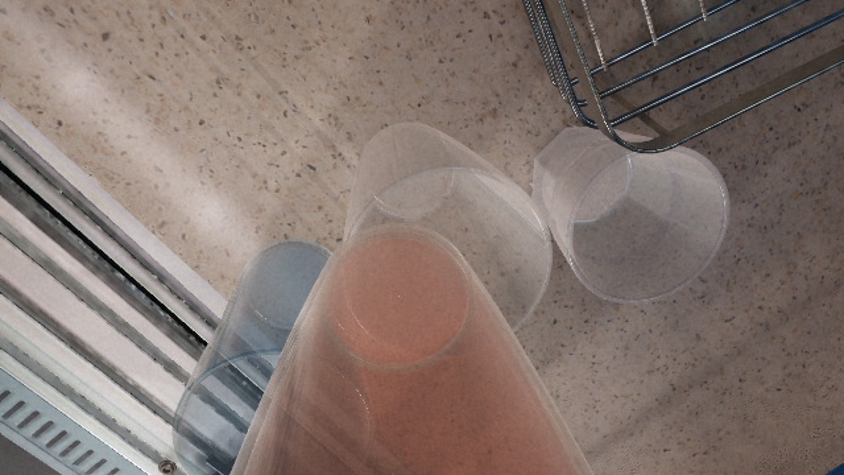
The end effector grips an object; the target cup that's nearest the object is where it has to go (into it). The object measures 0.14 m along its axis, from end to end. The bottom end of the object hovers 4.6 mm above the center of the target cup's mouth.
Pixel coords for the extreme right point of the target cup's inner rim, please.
x=546, y=240
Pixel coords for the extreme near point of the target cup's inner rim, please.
x=422, y=177
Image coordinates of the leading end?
x=396, y=293
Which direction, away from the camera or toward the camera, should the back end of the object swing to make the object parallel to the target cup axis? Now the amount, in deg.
away, 1°
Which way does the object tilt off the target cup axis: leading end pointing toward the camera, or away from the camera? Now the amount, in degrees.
away, 1°
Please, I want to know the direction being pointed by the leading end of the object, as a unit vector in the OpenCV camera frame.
[-0.07, -0.38, 0.92]
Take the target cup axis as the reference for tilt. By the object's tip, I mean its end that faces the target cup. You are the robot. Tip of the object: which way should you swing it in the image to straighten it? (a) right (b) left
b
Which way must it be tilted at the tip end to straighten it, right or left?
left
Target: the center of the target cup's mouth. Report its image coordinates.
x=449, y=270
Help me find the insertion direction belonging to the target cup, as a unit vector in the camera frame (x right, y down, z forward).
[-0.14, -0.38, 0.92]
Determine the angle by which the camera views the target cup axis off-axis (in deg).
28°
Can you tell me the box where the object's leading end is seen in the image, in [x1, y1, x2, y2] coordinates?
[319, 221, 472, 359]
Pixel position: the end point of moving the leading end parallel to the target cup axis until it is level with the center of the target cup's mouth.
x=395, y=288
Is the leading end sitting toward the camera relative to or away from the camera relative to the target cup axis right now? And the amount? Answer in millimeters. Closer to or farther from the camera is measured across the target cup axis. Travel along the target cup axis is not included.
away, 0.3 mm
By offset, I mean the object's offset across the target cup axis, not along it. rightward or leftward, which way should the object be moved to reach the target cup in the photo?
rightward
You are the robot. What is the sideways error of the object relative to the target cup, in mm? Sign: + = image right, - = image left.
-22.0 mm
